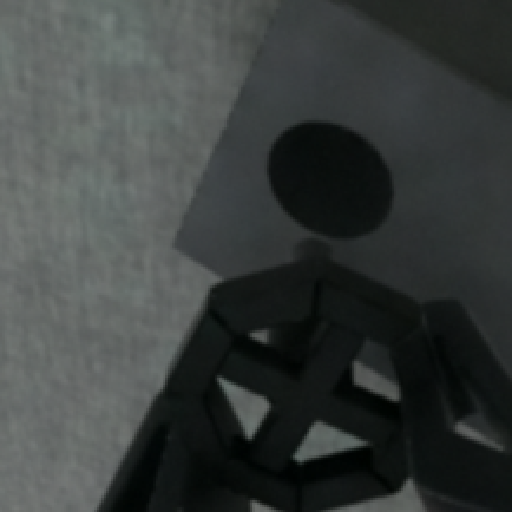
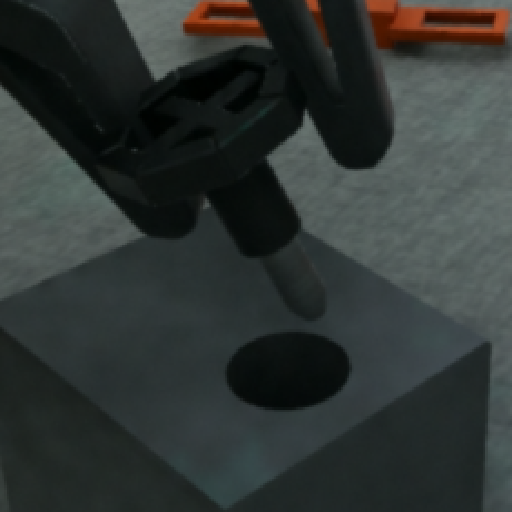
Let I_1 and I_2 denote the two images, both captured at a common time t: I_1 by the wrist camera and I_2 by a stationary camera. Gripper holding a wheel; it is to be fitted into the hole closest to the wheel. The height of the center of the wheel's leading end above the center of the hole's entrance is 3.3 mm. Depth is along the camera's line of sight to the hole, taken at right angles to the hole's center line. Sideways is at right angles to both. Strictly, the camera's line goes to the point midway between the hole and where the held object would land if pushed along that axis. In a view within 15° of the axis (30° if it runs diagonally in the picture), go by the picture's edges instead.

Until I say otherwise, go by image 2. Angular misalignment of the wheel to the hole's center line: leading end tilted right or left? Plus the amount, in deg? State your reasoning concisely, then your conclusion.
Leading end at (316,314)
20 mm back along its center line: (231,168)
If it were straight, that would be at (312,151)
The difference has a component of 81.8 px left
At about 10.31 px/mm, that's 81.8 / 10.31 = 7.9 mm
Its rear end leans asin(7.9 / 20) = 23° that way, so its leading end points right
Final answer: 23° right
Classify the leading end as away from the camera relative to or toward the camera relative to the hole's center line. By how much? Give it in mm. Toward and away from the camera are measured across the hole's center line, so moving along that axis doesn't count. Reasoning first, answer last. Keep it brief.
Image 2: leading end at (316,314), hole at (288,369)
Image 1: leading end at (312,249), hole at (329,181)
Let g be the gap along the axis, d the offset away from image 2's camera, and s the offset to the right in image 2
s ≈ 3.0 mm
In image 2 it looks 5.6 mm out along the axis: 0.78 g + 0.63 d - 0.01 s = 5.6
In image 1 it looks 2.5 mm across the axis (right is positive): 0.84 d - 0.54 s = 2.5
Solving: g = 3.3 mm, d = 4.9 mm
Final answer: 4.9 mm away
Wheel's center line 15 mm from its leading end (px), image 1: (309,324)
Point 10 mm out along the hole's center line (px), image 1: (288,237)
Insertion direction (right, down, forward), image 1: [0.33, -0.43, 0.84]
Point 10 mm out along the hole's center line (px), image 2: (285,291)
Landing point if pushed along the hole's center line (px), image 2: (316,338)
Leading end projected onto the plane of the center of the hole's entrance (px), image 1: (324,231)
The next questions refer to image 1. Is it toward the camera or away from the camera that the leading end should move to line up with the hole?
Toward
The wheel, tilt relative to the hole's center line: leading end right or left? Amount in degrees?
13° left
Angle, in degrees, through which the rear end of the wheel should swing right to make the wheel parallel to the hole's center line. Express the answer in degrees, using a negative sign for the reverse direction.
-13
